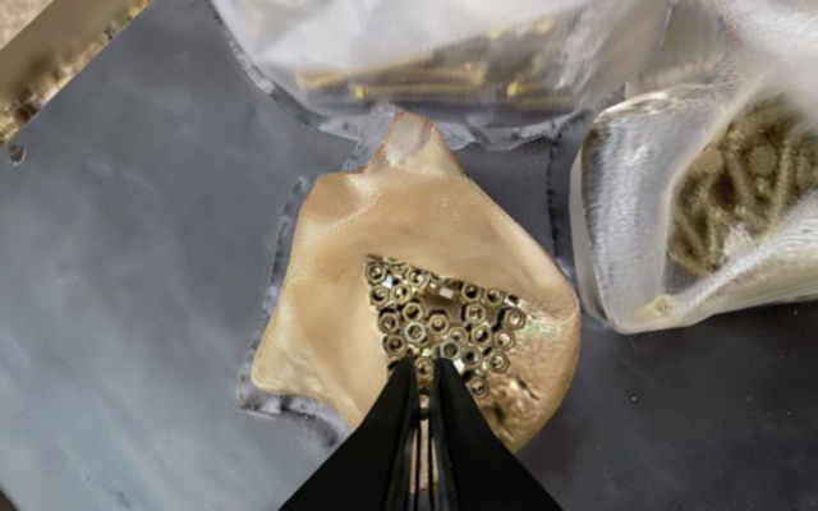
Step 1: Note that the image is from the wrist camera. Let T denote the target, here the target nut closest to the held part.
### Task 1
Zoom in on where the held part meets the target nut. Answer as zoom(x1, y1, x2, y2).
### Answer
zoom(370, 330, 500, 460)
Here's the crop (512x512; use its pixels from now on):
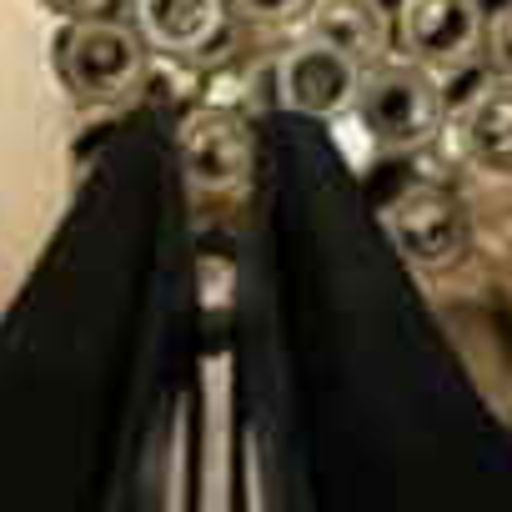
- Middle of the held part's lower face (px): [210, 275]
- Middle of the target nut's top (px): [215, 152]
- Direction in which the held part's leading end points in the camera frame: [0.04, 0.04, 1.00]
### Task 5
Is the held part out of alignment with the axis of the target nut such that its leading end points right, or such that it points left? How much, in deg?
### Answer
Can't tell exactly from this view: somewhere between 21° left and 9° right. I'd look again from closer, or from another side.
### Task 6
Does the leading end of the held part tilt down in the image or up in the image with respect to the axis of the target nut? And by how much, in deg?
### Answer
Can't tell exactly from this view: probably between 11° up and 18° down. I'd look again from closer, or from another side.
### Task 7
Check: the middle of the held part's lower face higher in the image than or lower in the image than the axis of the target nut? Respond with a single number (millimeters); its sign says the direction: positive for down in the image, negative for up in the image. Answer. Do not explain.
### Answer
2.3
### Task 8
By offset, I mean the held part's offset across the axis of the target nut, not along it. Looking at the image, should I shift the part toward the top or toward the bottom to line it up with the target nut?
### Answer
Shift it toward the top of the image.
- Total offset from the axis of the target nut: 2.3 mm
